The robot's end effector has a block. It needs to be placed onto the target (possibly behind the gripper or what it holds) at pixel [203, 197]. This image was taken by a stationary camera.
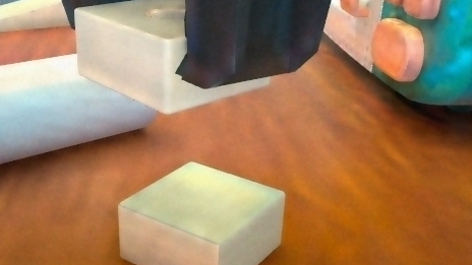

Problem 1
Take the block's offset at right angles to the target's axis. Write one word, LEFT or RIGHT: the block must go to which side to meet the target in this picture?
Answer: RIGHT
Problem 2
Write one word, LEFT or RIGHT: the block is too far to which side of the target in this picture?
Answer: LEFT
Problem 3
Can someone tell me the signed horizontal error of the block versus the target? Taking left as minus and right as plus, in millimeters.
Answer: -7.4 mm
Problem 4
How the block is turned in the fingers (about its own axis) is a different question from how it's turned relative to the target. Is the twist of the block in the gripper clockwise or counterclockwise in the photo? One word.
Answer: counterclockwise
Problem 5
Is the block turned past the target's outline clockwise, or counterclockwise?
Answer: clockwise
